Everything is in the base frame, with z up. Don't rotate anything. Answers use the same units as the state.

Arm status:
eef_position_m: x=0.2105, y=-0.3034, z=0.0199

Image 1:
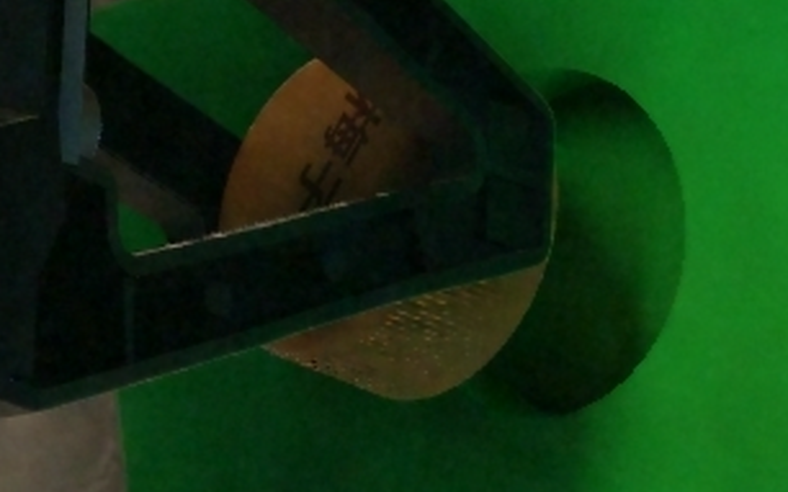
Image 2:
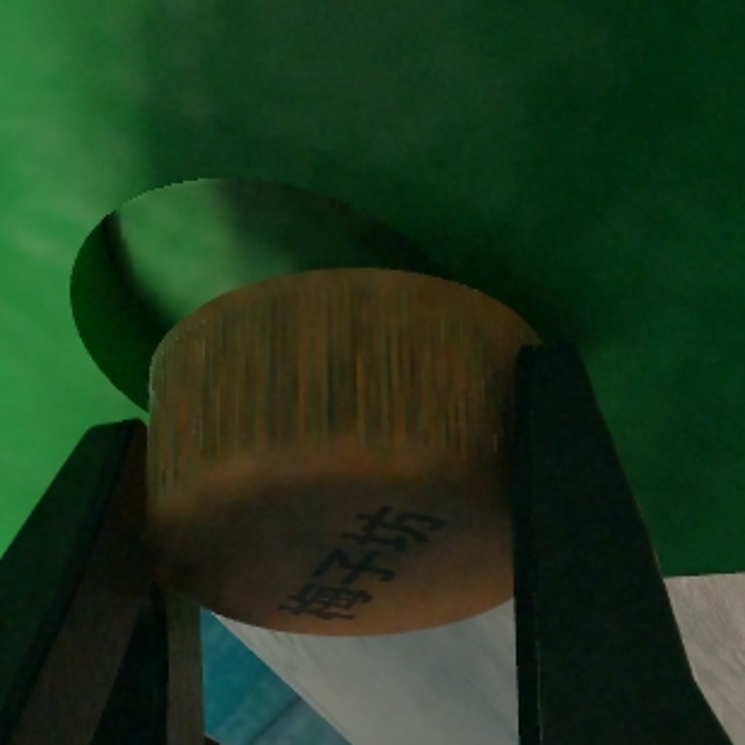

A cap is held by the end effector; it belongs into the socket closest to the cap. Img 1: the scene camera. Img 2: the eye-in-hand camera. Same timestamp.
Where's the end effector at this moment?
x=0.2105, y=-0.3034, z=0.0199
